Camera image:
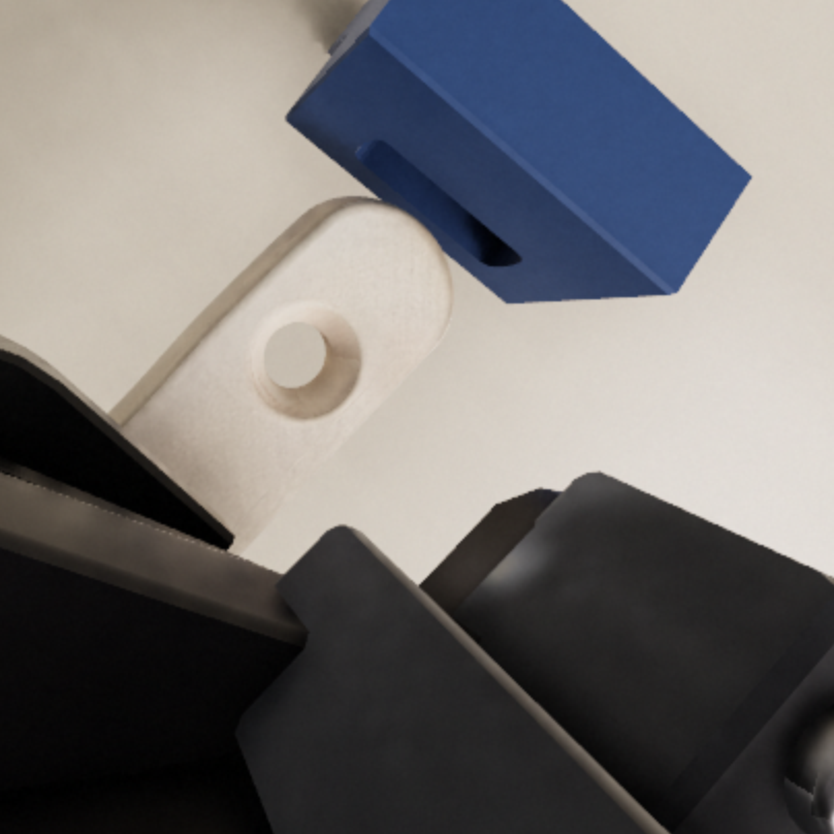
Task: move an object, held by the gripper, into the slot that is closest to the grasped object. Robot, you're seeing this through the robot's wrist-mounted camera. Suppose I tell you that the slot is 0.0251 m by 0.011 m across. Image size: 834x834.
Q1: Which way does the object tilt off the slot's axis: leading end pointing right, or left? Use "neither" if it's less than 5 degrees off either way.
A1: right
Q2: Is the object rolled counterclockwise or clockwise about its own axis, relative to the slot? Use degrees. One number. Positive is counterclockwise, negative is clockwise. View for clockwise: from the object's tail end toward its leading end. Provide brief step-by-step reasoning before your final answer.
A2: Across its leading end, its midline runs from (390, 194) to (448, 263)
Matched to the slot, that would run from (388, 194) to (451, 263)
So it's rolled about 8° clockwise
=> -8
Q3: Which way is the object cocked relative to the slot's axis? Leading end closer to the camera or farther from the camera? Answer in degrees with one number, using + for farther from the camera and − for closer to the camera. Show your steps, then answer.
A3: If it were straight, the object would be seen about 71° from end-on
It's seen about 73° from end-on
Its tail end leans 73 - 71 = 2° farther from the camera, so its leading end points closer to the camera
=> -2
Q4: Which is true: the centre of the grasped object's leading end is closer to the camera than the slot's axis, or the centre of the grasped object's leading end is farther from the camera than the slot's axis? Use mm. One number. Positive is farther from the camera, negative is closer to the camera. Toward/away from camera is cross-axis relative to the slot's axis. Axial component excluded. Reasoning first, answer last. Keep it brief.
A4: Leading end at (419, 229), slot at (436, 206)
Gap along the axis ≈ 3.1 mm
Pushed straight in, it lands at (433, 211)
Its miss has a component of 5.8 px farther from the camera
Scale that way ≈ 2.7 px/mm
Offset = 5.8 / 2.7 = 2.1 mm
=> 2.1
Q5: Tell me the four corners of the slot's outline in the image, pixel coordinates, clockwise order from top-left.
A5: (349, 153), (377, 134), (528, 262), (488, 268)
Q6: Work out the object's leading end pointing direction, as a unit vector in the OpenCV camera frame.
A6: [0.70, -0.70, 0.11]
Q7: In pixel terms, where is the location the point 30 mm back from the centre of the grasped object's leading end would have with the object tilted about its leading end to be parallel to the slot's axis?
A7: (286, 416)
